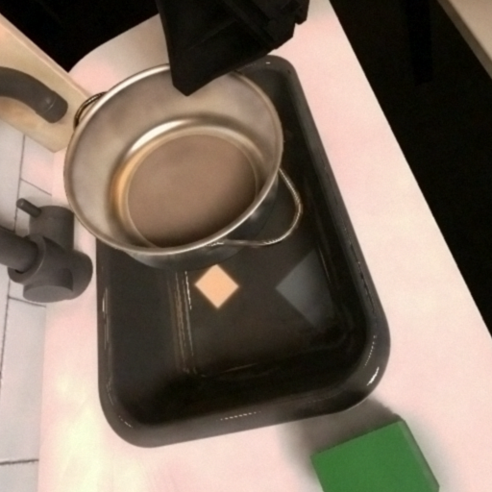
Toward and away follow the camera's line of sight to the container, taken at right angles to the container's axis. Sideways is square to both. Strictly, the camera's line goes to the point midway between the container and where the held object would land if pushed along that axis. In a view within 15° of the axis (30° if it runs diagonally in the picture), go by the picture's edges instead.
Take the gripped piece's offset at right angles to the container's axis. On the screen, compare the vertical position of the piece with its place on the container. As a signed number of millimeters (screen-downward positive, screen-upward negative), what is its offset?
-11.2 mm
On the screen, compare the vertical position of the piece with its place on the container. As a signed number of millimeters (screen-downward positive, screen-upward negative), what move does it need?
+11.2 mm
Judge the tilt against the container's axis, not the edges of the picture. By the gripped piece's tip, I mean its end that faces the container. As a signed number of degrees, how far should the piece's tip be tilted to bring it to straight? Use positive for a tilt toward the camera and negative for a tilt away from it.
+10°
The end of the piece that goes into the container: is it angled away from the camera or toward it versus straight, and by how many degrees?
Away from the camera, 10°
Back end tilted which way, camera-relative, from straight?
Toward the camera.
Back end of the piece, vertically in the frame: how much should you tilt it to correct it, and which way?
11°, down
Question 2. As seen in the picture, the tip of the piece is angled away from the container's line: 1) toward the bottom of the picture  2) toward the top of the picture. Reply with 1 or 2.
1
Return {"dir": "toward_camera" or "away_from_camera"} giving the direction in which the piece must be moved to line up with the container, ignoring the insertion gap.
{"dir": "toward_camera"}
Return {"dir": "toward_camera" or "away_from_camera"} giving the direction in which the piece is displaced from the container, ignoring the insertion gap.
{"dir": "away_from_camera"}
